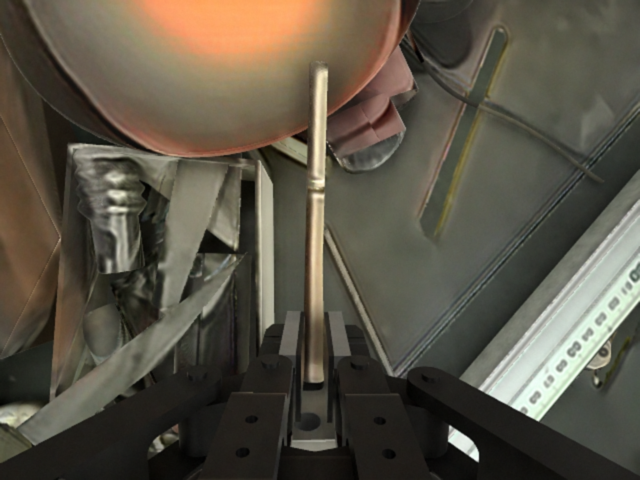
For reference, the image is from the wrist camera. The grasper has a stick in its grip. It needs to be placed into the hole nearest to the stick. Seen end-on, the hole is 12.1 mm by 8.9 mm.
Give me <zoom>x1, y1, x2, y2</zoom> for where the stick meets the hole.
<zoom>250, 320, 360, 430</zoom>
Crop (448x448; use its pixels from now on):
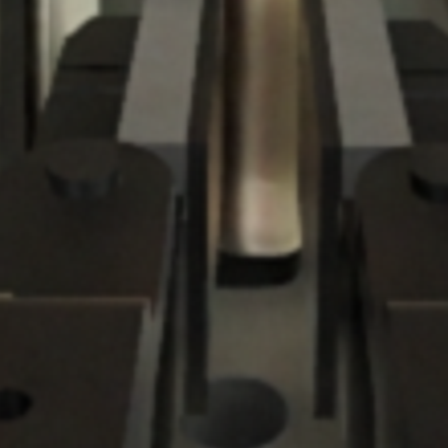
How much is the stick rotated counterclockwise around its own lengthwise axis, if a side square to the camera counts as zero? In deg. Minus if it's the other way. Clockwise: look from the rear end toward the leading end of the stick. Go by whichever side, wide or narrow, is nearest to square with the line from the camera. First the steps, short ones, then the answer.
Across its leading end, its midline runs from (213, 242) to (303, 242)
Square to the camera, that would run from (213, 242) to (303, 243)
So it's rolled about 1° counterclockwise
=> 1
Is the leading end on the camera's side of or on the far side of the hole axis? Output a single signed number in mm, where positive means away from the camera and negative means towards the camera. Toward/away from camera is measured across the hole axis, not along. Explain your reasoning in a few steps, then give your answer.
Leading end at (258, 242), hole at (238, 258)
Gap along the axis ≈ 3.2 mm
Pushed straight in, it lands at (258, 270)
Its miss has a component of 12.8 px towards the camera
Scale that way ≈ 6.49 px/mm
Offset = 12.8 / 6.49 = 2.0 mm
=> -2.0
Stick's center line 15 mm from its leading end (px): (260, 100)
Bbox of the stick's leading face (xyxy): [213, 226, 303, 259]
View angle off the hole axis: 54°
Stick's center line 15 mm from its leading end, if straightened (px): (256, 104)
